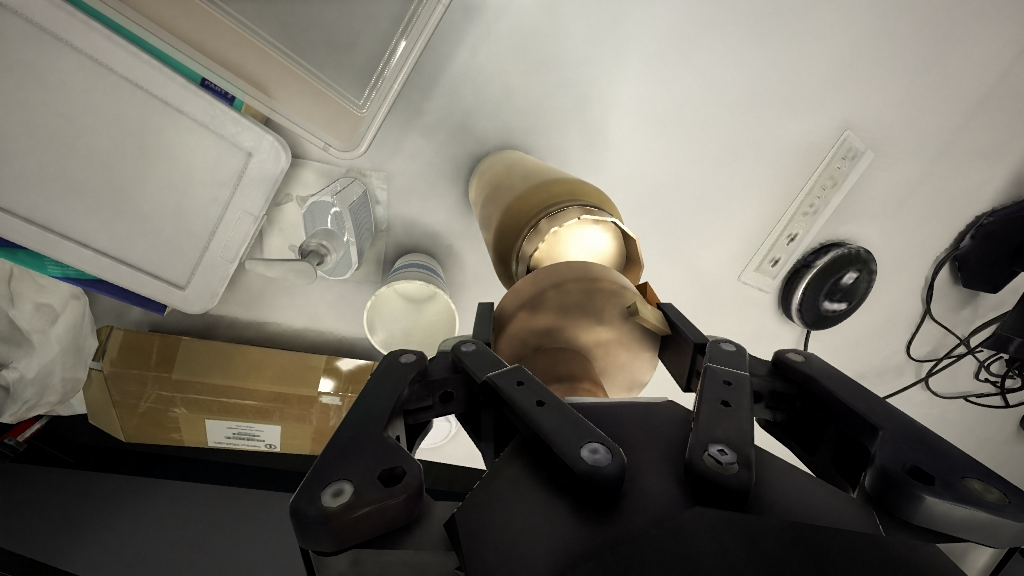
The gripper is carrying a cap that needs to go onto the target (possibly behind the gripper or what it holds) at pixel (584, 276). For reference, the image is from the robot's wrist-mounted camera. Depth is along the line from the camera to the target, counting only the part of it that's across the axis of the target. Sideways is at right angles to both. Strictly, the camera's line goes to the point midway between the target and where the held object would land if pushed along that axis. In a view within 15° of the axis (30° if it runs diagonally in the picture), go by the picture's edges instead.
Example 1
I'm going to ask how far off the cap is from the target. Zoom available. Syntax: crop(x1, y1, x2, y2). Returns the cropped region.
crop(420, 140, 700, 420)
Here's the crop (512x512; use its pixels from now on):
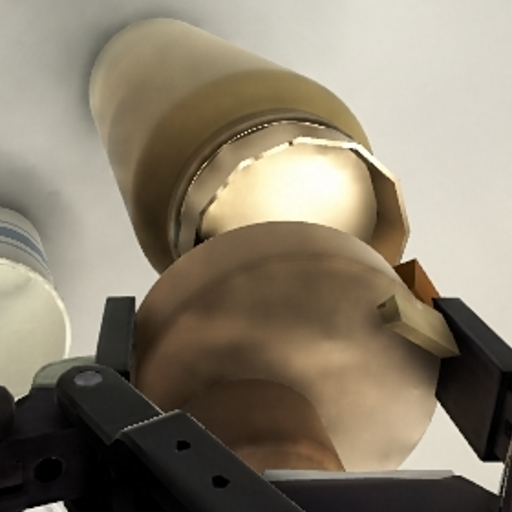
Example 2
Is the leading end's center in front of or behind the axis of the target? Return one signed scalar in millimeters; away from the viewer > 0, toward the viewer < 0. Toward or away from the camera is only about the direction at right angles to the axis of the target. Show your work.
Leading end at [270, 356], target at [301, 250]
Gap along the axis ≈ 26.9 mm
Pushed straight on, it lands at [241, 307]
Its miss has a component of 12.0 px away from the viewer
Scale that way ≈ 2.89 px/mm
Offset = 12.0 / 2.89 = 4.2 mm
So: +4.2
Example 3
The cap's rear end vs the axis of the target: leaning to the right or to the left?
Left
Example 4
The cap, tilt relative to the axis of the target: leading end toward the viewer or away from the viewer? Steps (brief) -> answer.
Leading end at [270, 356]
30 mm back along its center line: [301, 424]
If it were straight, that would be at [312, 428]
The difference has a component of 8.7 px toward the viewer
At about 3.43 px/mm, that's 8.7 / 3.43 = 2.5 mm
Its rear end leans asin(2.5 / 30) = 5° that way, so its leading end points away from the viewer
So: Away
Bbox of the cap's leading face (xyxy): [125, 219, 410, 472]
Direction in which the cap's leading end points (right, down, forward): [-0.09, -0.39, 0.92]
